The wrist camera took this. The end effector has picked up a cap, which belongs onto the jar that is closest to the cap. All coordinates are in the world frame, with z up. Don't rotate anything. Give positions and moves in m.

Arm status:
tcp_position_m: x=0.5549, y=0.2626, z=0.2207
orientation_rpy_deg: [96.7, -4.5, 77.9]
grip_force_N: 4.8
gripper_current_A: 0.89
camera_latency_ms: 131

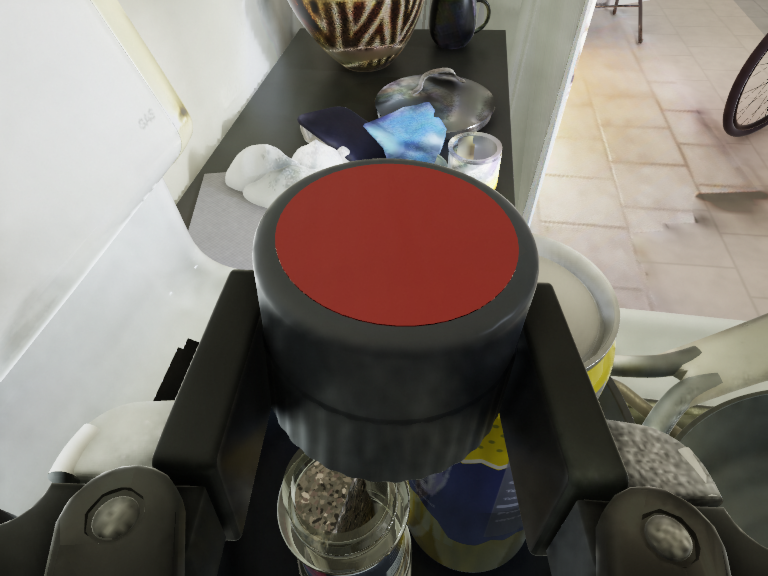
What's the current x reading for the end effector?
0.5549
